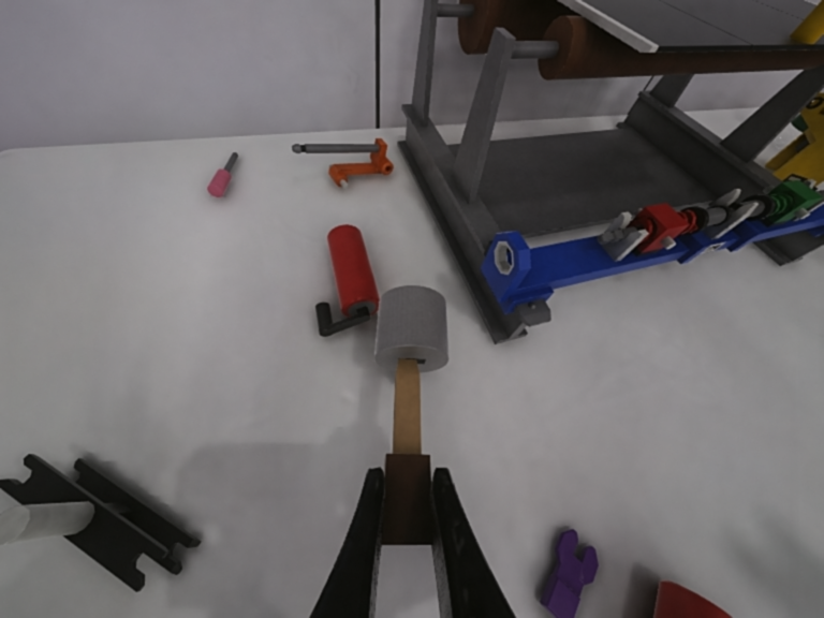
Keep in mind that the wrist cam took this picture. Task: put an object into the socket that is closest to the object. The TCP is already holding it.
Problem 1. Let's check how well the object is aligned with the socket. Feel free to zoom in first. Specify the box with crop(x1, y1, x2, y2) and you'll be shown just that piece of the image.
crop(330, 310, 460, 440)
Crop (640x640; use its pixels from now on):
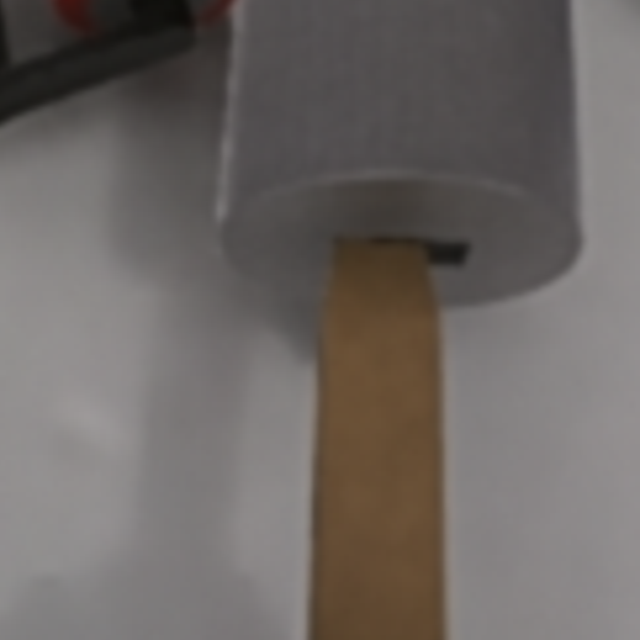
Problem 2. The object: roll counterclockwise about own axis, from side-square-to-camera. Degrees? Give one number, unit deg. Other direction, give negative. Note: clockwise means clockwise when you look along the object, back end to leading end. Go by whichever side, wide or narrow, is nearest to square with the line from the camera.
-7
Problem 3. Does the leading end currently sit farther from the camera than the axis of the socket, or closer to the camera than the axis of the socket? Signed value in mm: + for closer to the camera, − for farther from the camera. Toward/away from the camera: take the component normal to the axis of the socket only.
+7.9
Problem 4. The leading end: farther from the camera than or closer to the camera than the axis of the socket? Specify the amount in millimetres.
Closer, 7.9 mm
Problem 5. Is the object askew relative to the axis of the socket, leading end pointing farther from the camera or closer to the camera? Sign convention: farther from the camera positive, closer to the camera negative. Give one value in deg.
+7
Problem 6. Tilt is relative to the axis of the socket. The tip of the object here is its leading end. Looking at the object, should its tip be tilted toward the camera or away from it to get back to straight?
toward
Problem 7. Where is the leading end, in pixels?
[379, 243]
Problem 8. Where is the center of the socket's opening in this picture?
[400, 251]
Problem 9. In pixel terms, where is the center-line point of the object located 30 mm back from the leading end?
[377, 538]
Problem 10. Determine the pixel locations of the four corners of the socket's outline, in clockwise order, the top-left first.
[335, 236], [471, 242], [462, 266], [331, 260]
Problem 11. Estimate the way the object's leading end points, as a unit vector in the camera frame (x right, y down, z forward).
[0.00, -0.79, 0.61]
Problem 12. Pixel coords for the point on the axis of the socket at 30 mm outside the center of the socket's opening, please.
[396, 539]
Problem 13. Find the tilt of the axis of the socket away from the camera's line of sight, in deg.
69°
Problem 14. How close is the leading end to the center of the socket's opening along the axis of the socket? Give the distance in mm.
2.2 mm
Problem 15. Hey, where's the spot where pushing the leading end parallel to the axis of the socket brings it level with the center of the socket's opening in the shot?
[380, 223]
